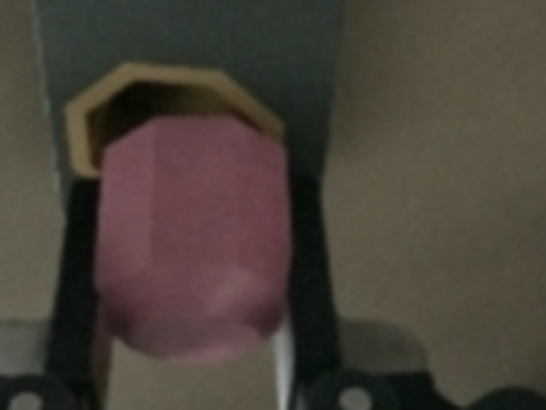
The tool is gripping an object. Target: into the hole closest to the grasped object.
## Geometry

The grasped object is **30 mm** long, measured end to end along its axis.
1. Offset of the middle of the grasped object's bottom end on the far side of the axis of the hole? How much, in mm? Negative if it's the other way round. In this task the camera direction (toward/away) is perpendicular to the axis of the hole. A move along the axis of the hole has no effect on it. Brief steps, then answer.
Leading end at [194, 167], hole at [174, 148]
Gap along the axis ≈ 5.9 mm
Pushed straight in, it lands at [199, 142]
Its miss has a component of 10.6 px closer to the camera
Scale that way ≈ 4.19 px/mm
Offset = 10.6 / 4.19 = 2.5 mm
Answer: -2.5
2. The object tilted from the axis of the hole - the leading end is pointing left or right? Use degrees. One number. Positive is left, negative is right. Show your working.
Leading end at [194, 167]
30 mm back along its center line: [193, 340]
If it were straight, that would be at [167, 322]
The difference has a component of 30.1 px right
At about 7.22 px/mm, that's 30.1 / 7.22 = 4.2 mm
Its back end leans asin(4.2 / 30) = 8° that way, so its leading end points left
Answer: 8
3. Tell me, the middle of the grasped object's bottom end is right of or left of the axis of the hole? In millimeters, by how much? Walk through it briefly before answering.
Leading end at [194, 167], hole at [174, 148]
Gap along the axis ≈ 5.9 mm
Pushed straight in, it lands at [199, 142]
Its miss has a component of 23.5 px right
Scale that way ≈ 6.06 px/mm
Offset = 23.5 / 6.06 = 3.9 mm
Answer: Right, 3.9 mm
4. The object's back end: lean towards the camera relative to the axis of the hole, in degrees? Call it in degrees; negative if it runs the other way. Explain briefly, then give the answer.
Leading end at [194, 167]
30 mm back along its center line: [193, 340]
If it were straight, that would be at [167, 322]
The difference has a component of 18.1 px farther from the camera
At about 3.78 px/mm, that's 18.1 / 3.78 = 4.8 mm
Its back end leans asin(4.8 / 30) = 9° that way, so its leading end points closer to the camera
Answer: -9
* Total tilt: 12°
